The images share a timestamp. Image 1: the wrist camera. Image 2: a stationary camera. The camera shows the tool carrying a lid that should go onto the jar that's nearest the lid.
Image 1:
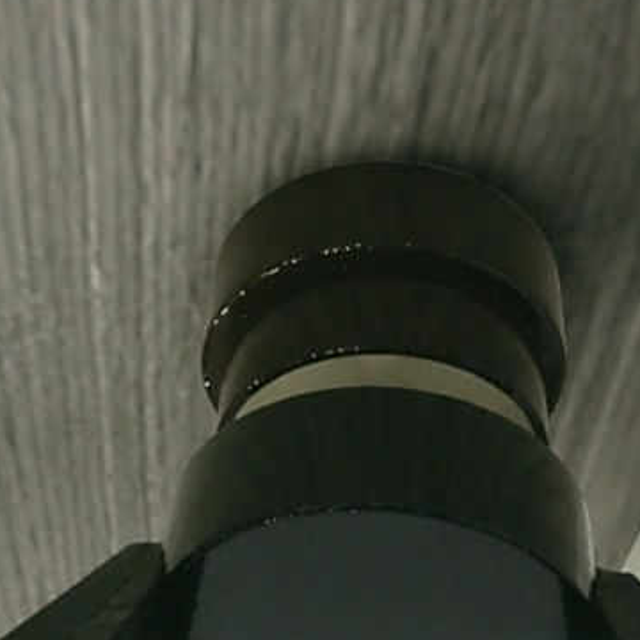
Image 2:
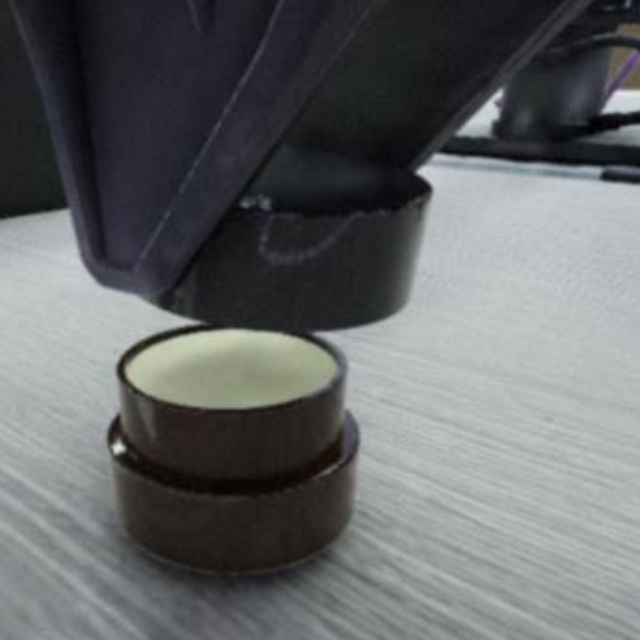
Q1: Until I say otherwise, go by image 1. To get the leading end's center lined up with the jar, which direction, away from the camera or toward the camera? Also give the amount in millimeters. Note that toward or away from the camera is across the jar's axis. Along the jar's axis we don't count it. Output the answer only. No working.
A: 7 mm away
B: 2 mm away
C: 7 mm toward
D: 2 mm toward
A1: A

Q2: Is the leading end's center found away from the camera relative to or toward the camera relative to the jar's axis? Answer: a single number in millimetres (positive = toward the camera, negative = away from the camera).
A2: 7

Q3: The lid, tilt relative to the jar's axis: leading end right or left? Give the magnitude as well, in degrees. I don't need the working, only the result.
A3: Right, 1 degree

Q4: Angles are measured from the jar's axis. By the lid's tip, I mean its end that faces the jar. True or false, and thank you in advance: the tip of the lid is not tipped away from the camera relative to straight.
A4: False
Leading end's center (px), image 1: [378, 538]
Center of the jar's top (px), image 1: [381, 462]
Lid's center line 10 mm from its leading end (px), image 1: [374, 613]
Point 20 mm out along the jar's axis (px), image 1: [378, 605]
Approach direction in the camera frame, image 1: [0.03, -0.74, 0.67]
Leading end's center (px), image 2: [264, 276]
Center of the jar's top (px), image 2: [230, 360]
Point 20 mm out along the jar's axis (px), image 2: [228, 245]
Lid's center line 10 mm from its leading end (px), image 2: [271, 212]
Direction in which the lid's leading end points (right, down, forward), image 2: [-0.04, 0.86, 0.51]
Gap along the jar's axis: 16 mm
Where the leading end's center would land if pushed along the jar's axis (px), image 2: [264, 369]
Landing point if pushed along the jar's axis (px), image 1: [380, 423]

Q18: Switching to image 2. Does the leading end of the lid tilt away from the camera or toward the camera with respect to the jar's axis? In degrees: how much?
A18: Away, 2 degrees

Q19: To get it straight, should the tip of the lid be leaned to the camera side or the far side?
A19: Lean it 2° to the camera side.

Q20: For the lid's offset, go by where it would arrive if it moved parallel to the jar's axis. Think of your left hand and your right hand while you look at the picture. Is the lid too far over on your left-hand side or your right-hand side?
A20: It's too far over on the right-hand side.
